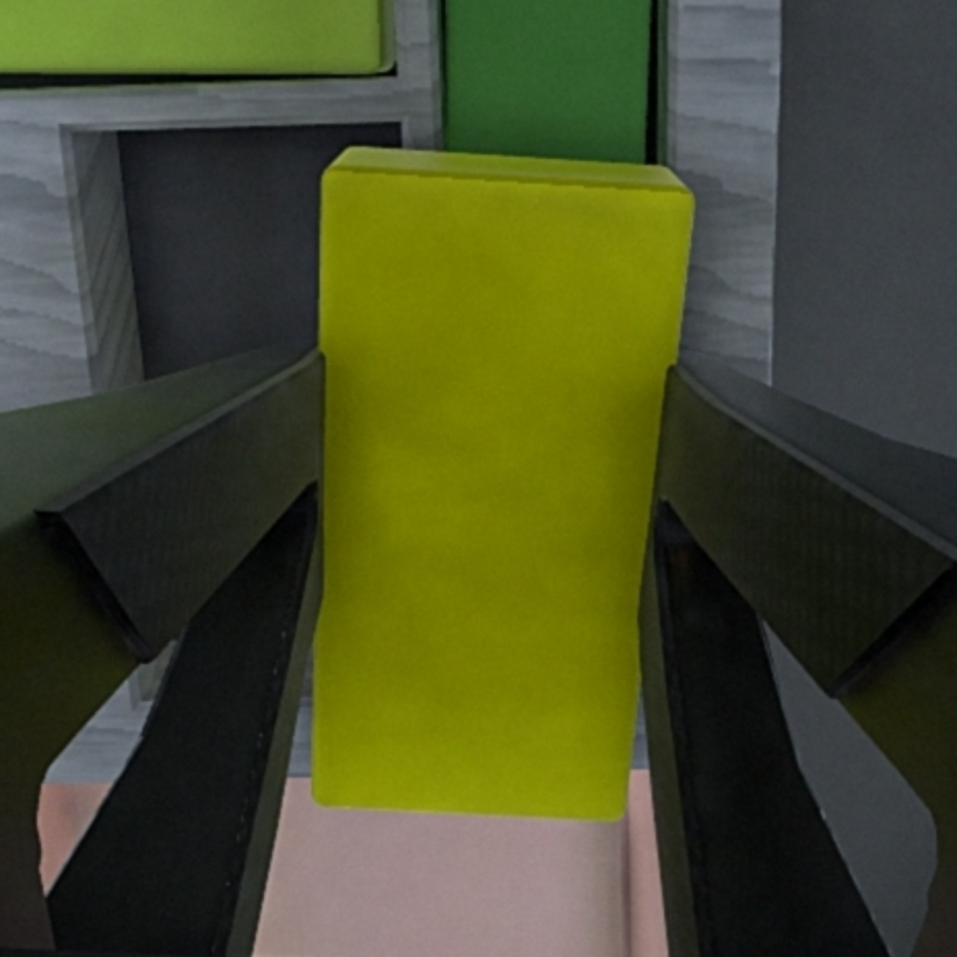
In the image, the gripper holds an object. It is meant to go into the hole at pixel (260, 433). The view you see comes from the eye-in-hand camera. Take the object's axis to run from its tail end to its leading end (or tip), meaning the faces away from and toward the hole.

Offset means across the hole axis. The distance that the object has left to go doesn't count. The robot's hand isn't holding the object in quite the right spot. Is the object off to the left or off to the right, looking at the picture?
It's off to the right.
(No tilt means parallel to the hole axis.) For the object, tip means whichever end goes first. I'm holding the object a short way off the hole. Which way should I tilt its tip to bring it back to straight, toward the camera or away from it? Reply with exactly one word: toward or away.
away
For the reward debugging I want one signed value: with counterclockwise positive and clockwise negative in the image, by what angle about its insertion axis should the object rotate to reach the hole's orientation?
5°
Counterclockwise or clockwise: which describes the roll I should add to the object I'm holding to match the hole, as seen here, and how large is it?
Counterclockwise, 5°.
